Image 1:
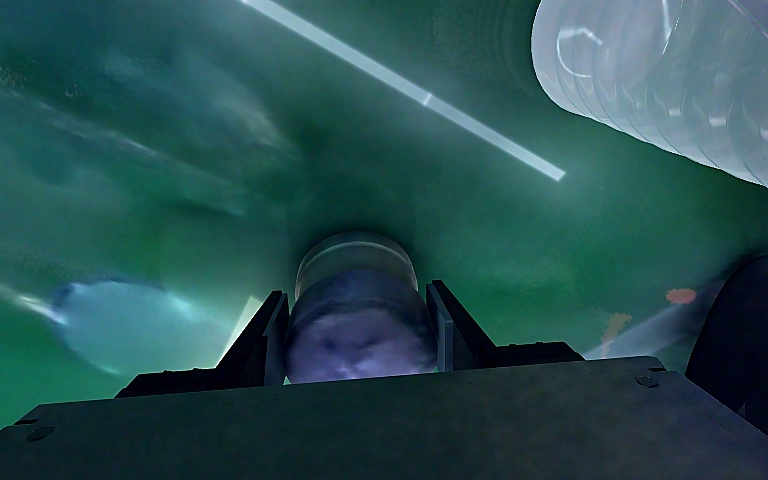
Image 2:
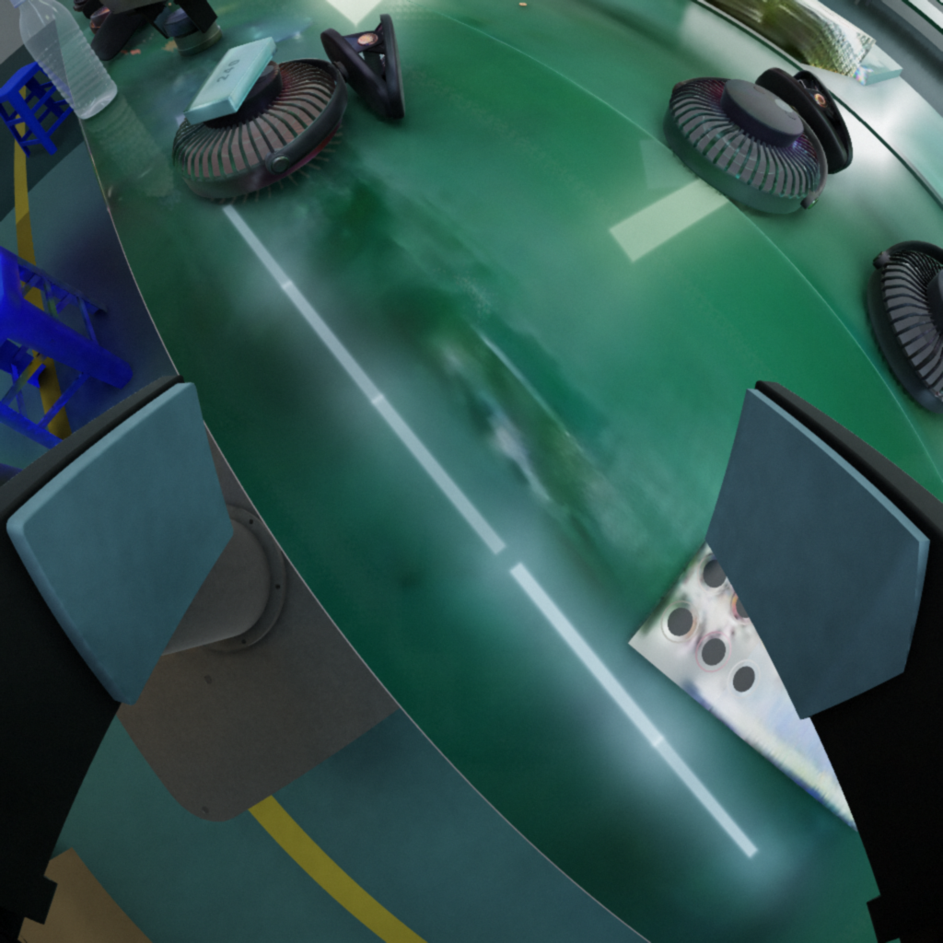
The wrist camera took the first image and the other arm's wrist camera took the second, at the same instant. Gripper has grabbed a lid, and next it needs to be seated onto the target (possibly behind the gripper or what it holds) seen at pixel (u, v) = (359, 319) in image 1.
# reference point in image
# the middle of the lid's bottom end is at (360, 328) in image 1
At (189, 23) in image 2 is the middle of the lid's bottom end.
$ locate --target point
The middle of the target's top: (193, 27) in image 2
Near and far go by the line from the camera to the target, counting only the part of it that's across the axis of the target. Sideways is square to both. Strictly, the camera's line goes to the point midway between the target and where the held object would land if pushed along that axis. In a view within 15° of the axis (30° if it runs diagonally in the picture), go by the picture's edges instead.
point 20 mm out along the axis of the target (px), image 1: (361, 352)
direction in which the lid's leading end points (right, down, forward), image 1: [-0.08, -0.49, 0.87]
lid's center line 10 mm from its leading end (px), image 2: (187, 17)
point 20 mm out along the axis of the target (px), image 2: (188, 15)
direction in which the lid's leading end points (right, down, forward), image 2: [-0.02, 0.16, 0.99]
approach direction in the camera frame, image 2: [0.01, 0.19, 0.98]
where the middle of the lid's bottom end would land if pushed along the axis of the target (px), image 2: (192, 28)
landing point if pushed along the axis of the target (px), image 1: (359, 315)
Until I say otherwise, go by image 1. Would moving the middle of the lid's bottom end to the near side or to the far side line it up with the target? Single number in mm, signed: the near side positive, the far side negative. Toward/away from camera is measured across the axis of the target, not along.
-2.6
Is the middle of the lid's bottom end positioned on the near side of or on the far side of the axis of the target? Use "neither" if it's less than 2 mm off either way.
near side
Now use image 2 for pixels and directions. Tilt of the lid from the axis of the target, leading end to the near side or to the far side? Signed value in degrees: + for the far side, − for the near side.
2
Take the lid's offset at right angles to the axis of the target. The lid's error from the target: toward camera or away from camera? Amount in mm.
Toward camera, 1.6 mm.
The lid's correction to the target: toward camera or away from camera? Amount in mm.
Away from camera, 1.6 mm.
